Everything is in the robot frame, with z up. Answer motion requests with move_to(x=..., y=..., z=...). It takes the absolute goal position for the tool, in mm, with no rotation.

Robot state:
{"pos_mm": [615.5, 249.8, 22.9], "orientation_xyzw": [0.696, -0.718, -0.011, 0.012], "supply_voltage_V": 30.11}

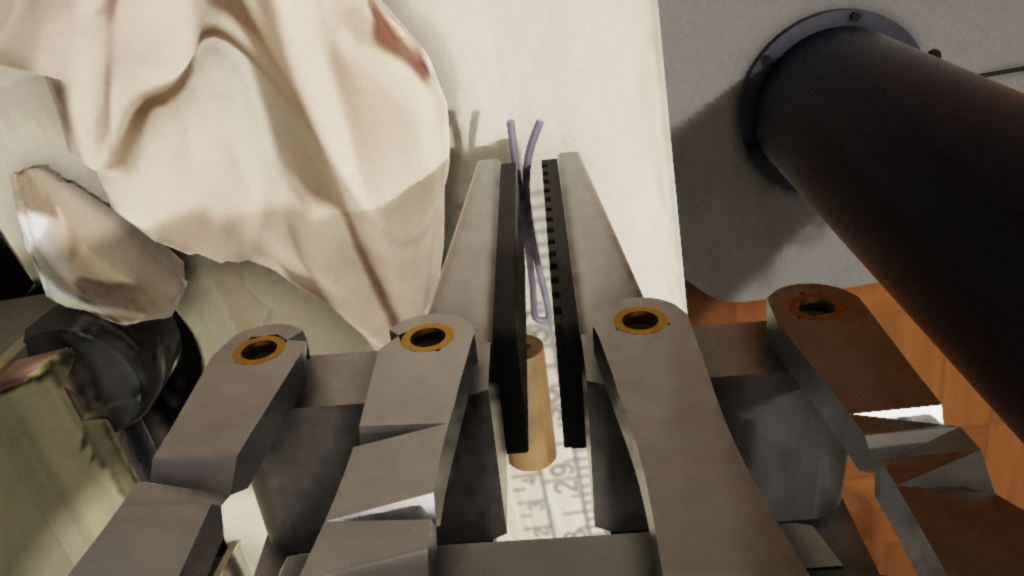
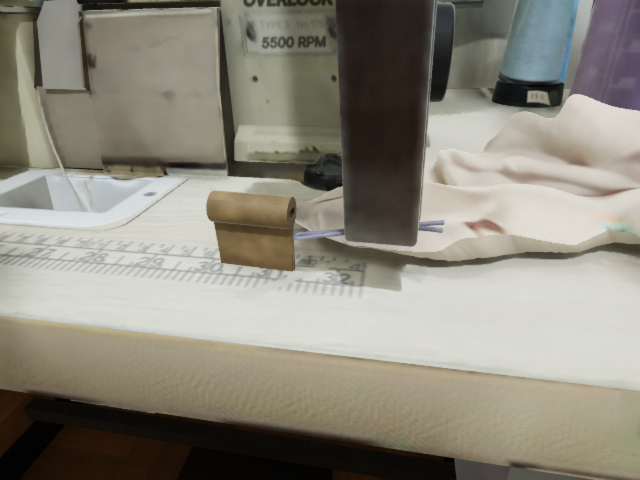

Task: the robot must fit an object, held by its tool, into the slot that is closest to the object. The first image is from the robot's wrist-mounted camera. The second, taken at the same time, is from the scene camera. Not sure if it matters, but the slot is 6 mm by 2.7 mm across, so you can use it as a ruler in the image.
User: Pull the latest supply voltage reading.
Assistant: 30.11 V

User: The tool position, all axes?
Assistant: [615.5, 249.8, 22.9]
